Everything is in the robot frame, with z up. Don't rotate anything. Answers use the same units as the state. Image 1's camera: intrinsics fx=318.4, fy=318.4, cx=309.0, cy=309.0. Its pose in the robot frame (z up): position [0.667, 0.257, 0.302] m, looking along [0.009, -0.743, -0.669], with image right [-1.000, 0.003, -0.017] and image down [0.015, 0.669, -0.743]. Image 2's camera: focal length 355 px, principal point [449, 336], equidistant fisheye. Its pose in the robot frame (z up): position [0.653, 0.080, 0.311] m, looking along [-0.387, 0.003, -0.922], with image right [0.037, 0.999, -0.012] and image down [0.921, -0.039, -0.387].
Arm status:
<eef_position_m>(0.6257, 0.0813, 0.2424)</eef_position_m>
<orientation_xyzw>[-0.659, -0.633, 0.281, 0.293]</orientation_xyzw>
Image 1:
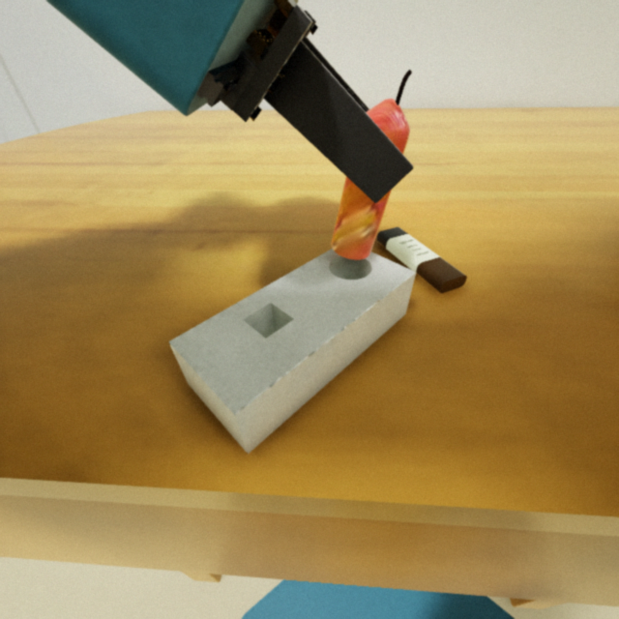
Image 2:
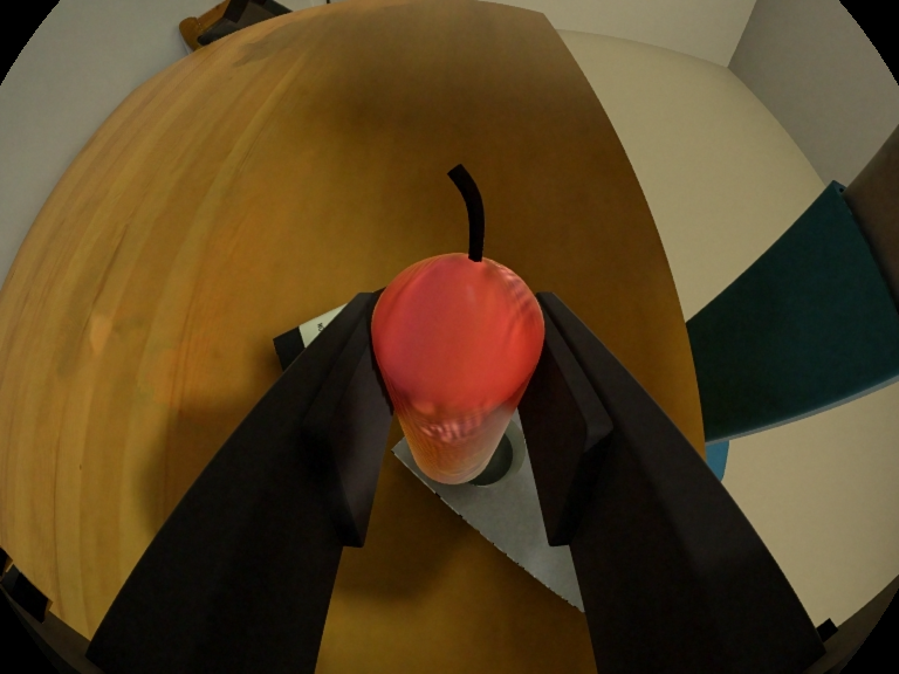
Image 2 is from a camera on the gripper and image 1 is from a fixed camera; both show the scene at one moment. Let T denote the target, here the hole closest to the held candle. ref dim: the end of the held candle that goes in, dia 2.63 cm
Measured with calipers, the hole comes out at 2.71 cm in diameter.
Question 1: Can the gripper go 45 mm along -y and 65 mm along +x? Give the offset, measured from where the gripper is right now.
(0.0650, -0.0450, 0.0000)

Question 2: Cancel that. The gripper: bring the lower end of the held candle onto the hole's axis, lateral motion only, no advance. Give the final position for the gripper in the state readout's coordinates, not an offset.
(0.6268, 0.0931, 0.2424)
